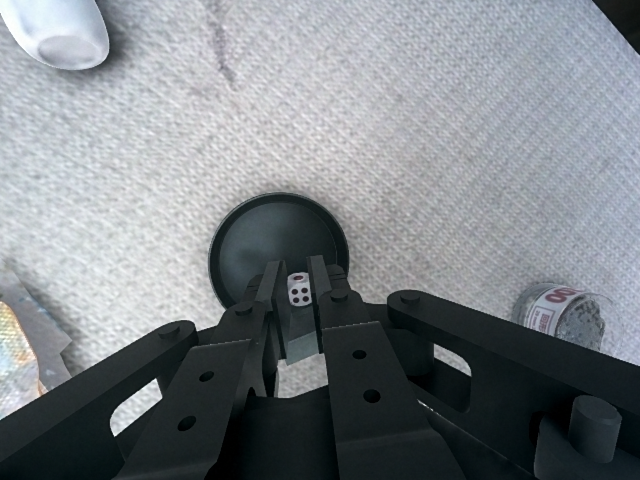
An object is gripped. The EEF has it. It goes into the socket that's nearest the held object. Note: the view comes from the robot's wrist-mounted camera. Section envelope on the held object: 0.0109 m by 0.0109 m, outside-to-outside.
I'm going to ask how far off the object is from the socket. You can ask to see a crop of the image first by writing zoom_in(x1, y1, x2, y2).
zoom_in(250, 240, 350, 340)
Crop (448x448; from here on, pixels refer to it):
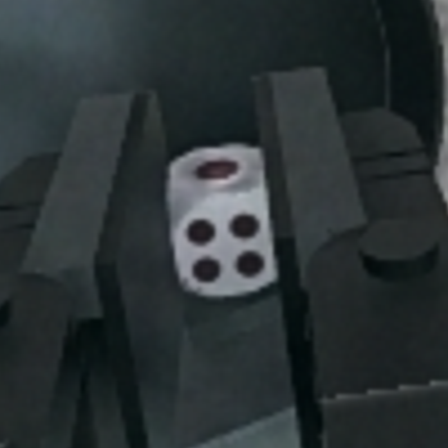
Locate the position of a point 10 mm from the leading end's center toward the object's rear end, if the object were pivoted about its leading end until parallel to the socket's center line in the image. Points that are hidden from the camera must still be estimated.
[205, 183]
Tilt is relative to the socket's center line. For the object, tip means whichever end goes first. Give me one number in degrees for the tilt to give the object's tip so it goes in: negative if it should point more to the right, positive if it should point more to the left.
-7.5°
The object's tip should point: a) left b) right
b
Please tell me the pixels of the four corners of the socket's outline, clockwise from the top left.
[168, 281], [282, 237], [318, 302], [194, 351]
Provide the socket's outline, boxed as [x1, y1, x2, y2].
[168, 237, 318, 351]
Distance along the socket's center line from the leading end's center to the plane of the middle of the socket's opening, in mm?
3.0 mm
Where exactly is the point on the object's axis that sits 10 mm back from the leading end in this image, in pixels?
[218, 178]
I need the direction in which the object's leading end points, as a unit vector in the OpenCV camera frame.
[0.11, 0.93, 0.35]
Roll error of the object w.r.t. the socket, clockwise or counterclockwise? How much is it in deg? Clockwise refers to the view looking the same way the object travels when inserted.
clockwise, 12.5°
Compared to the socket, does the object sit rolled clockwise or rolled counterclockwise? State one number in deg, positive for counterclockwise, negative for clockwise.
-12.5
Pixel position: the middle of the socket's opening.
[240, 291]
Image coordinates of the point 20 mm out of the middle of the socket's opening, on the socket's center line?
[188, 121]
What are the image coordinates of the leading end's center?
[231, 267]
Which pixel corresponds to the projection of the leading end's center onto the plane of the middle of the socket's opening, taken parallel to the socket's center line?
[238, 290]
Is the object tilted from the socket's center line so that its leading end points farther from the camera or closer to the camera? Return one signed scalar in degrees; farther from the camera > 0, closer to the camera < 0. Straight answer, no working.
-1.7
